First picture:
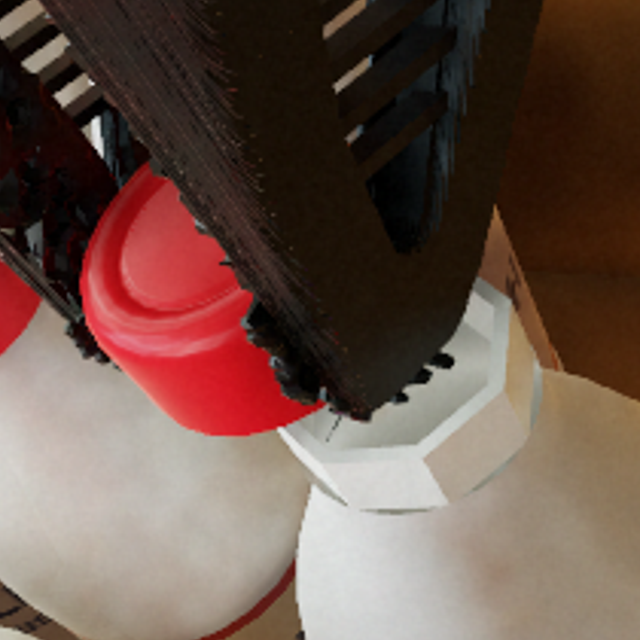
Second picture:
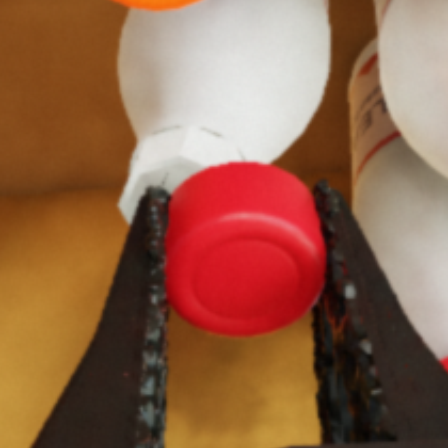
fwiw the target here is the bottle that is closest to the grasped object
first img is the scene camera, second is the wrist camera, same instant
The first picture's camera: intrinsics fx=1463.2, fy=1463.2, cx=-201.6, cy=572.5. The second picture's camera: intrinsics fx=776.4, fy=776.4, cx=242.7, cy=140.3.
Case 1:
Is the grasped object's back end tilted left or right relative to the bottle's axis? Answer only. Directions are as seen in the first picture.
Left
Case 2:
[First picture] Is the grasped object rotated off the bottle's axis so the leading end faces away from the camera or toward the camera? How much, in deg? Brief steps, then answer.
If it were straight, the grasped object would be seen about 37° from end-on
It's seen about 46° from end-on
Its back end leans 46 - 37 = 9° away from the camera, so its leading end points toward the camera
=> Toward, 9°
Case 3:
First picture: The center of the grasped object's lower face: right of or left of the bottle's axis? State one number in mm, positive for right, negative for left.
-6.1
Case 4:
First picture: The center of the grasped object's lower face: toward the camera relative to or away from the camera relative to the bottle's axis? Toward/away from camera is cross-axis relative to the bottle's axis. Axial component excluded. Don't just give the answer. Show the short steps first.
The first picture: leading end at (273, 308), bottle at (381, 356)
The second picture: leading end at (239, 227), bottle at (181, 209)
Let g be the gap along the axis, d the offset away from the first picture's camera, and s the offset to the right in the first picture
s ≈ -6.1 mm
In the first picture it looks 9.4 mm out along the axis: 0.55 g + 0.83 d + 0.03 s = 9.4
In the second picture it looks 11.1 mm across the axis (right is positive): 0.93 d - 0.38 s = 11.1
Solving: g = 3.2 mm, d = 9.4 mm
=> Away
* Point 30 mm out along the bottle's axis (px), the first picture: (279, 182)
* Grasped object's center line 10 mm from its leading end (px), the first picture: (224, 252)
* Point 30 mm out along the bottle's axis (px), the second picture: (148, 326)
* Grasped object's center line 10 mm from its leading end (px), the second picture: (243, 264)
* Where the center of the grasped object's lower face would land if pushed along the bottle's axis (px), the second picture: (241, 217)
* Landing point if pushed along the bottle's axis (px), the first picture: (283, 324)
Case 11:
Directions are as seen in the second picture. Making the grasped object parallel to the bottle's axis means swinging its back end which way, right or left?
Left
